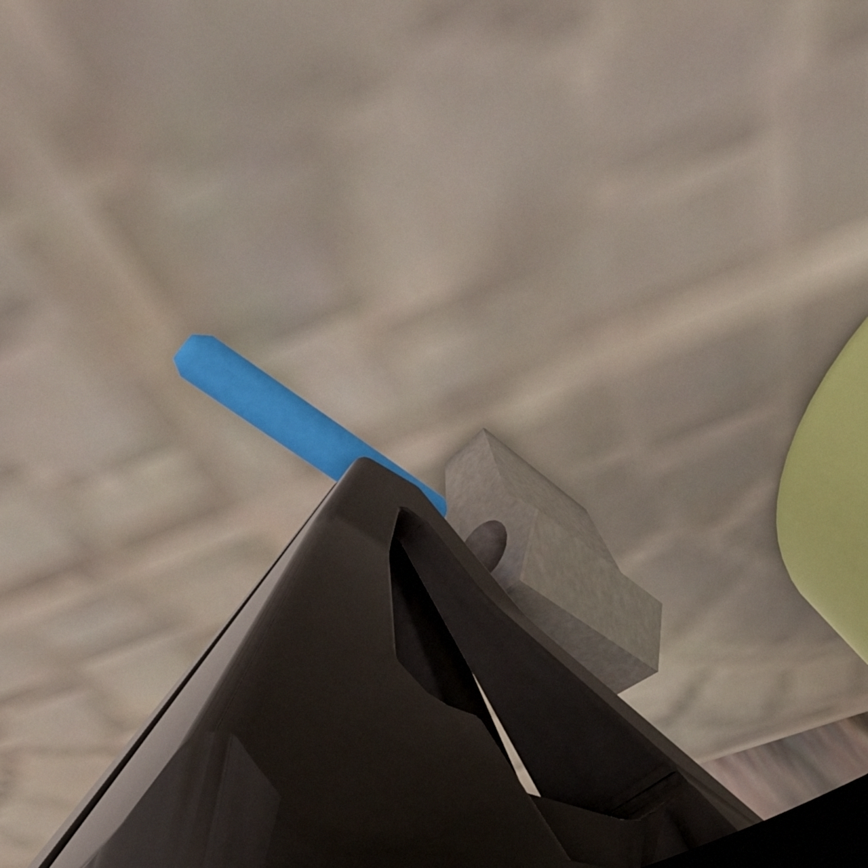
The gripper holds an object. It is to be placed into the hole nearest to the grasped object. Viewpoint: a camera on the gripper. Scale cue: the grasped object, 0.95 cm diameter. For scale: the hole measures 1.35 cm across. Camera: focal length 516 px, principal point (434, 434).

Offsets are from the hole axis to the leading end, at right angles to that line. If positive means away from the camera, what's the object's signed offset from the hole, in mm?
+8 mm
